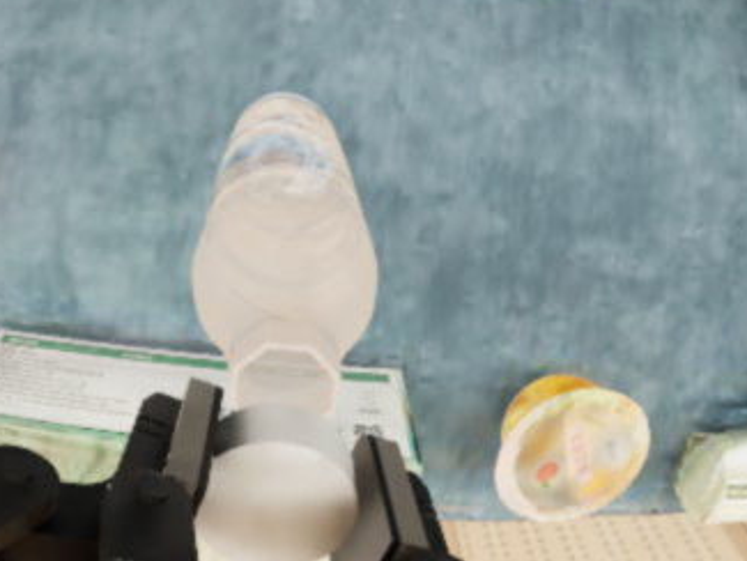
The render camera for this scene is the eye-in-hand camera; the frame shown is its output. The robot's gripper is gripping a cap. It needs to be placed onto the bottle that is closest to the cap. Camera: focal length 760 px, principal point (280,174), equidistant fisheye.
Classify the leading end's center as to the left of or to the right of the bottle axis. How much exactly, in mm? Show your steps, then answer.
Leading end at (274,468), bottle at (284,391)
Gap along the axis ≈ 20.9 mm
Pushed straight on, it lands at (275,410)
Its miss has a component of 8.3 px to the left
Scale that way ≈ 4.63 px/mm
Offset = 8.3 / 4.63 = 1.8 mm
Answer: Left, 1.8 mm

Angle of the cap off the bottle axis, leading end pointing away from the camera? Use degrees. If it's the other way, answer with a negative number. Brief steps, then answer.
Leading end at (274,468)
10 mm back along its center line: (273,499)
If it were straight, that would be at (273,501)
The difference has a component of 1.2 px nearer to the camera
At about 4.06 px/mm, that's 1.2 / 4.06 = 0.3 mm
Its back end leans asin(0.3 / 10) = 2° that way, so its leading end points further from the camera
Answer: 2

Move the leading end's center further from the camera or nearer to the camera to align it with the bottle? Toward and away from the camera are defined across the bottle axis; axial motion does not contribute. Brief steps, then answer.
Leading end at (274,468), bottle at (284,391)
Gap along the axis ≈ 20.9 mm
Pushed straight on, it lands at (275,410)
Its miss has a component of 19.4 px further from the camera
Scale that way ≈ 3.84 px/mm
Offset = 19.4 / 3.84 = 5.1 mm
Answer: Nearer
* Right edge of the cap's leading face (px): (352,469)
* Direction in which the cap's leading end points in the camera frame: [0.01, -0.24, 0.97]
